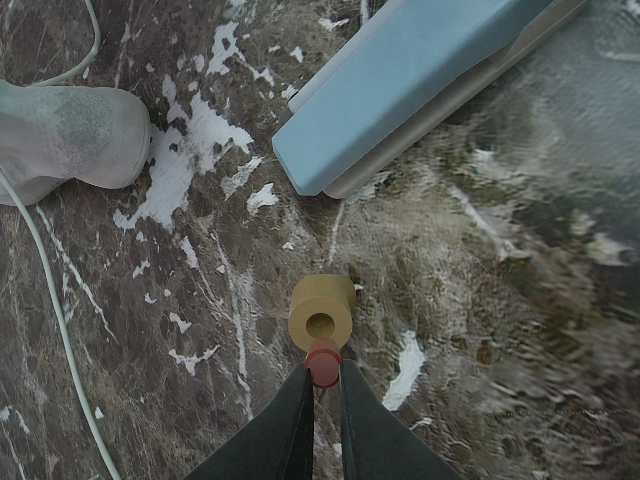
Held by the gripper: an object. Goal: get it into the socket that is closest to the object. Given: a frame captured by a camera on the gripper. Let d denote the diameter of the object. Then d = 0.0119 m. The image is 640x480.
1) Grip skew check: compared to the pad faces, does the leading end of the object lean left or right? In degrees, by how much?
left, 2°

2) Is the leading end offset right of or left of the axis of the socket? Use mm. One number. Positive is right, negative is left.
0.8

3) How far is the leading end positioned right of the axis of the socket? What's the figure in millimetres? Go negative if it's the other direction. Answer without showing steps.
0.8

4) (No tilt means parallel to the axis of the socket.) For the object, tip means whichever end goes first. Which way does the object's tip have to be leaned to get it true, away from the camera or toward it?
Toward

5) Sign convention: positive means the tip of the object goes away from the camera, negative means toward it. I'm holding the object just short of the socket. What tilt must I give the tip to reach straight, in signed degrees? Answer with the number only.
-22
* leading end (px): [323, 352]
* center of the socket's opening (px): [320, 326]
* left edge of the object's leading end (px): [307, 352]
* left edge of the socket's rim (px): [305, 327]
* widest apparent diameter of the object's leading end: 32 px
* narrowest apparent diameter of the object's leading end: 31 px
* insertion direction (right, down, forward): [-0.02, -0.25, 0.97]
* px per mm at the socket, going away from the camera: 2.1
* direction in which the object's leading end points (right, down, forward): [0.01, 0.12, 0.99]
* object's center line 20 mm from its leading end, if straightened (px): [325, 383]
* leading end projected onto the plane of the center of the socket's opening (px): [322, 325]
